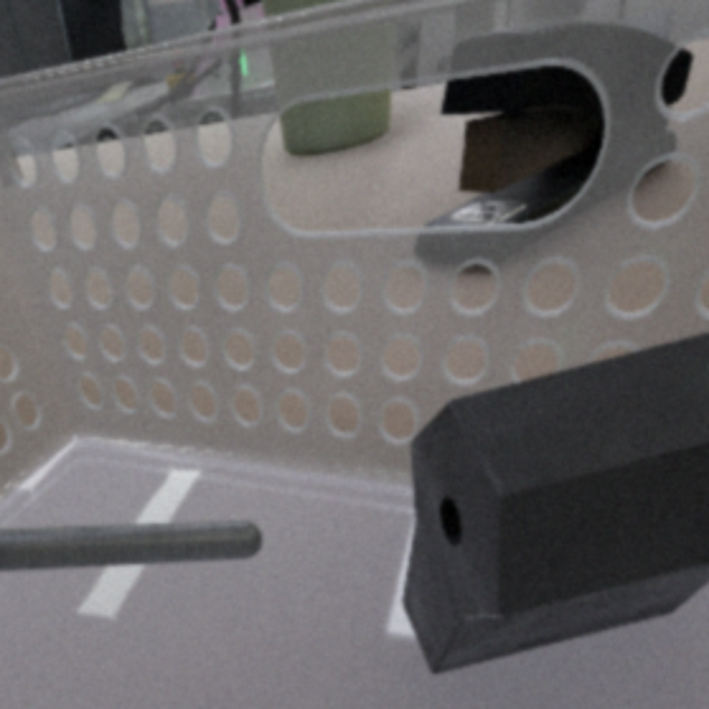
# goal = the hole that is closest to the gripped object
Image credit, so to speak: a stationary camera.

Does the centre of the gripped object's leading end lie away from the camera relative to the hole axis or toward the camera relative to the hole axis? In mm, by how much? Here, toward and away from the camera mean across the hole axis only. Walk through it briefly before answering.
Leading end at (261, 539), hole at (450, 521)
Gap along the axis ≈ 22.6 mm
Pushed straight in, it lands at (427, 495)
Its miss has a component of 17.3 px away from the camera
Scale that way ≈ 2.92 px/mm
Offset = 17.3 / 2.92 = 5.9 mm
Answer: 5.9 mm away
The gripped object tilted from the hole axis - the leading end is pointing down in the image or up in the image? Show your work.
Leading end at (261, 539)
30 mm back along its center line: (22, 549)
If it were straight, that would be at (42, 596)
The difference has a component of 47.2 px up in the image
At about 8.08 px/mm, that's 47.2 / 8.08 = 5.8 mm
Its back end leans asin(5.8 / 30) = 11° that way, so its leading end points down in the image
Answer: Down
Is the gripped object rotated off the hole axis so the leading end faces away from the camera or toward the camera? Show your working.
If it were straight, the gripped object would be seen about 85° from end-on
It's seen about 73° from end-on
Its back end leans 85 - 73 = 12° toward the camera, so its leading end points away from the camera
Answer: Away
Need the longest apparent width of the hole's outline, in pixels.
50
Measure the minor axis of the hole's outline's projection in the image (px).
19
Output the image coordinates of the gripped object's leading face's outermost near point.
(266, 538)
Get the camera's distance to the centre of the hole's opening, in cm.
8.2 cm
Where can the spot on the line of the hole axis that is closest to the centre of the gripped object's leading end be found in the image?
(272, 567)
